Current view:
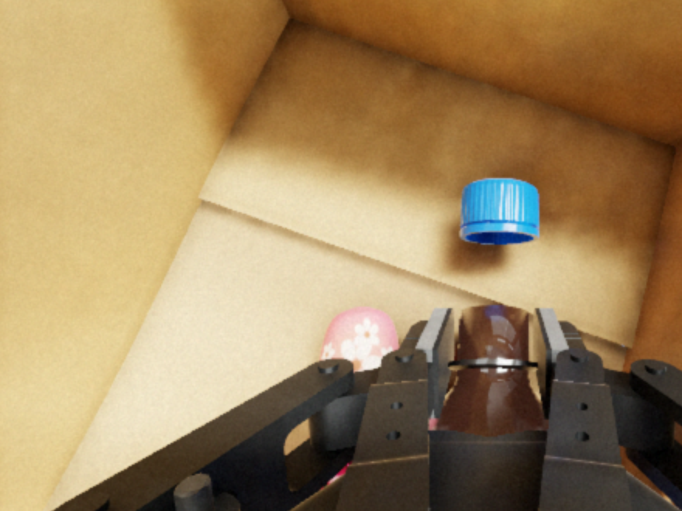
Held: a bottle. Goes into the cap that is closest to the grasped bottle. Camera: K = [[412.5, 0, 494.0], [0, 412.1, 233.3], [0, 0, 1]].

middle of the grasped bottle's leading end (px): [493, 313]
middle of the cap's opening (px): [499, 238]
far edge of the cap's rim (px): [499, 244]
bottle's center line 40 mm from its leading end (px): [492, 434]
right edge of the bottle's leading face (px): [528, 313]
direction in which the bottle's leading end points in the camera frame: [0.01, -0.92, 0.40]
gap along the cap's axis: 28 mm
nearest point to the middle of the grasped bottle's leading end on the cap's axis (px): [498, 313]
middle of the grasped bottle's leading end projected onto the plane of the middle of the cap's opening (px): [494, 238]
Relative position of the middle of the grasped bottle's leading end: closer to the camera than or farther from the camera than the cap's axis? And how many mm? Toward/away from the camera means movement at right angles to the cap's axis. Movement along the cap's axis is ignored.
Can't tell exactly from this view: somewhere between 1 mm closer and 13 mm farther. A closer look or another angle would help.
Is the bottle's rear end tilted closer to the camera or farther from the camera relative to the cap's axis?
closer
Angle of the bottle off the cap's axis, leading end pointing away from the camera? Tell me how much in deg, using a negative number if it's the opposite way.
12
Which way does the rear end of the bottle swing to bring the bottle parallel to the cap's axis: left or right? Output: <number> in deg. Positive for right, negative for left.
0
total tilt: 12°
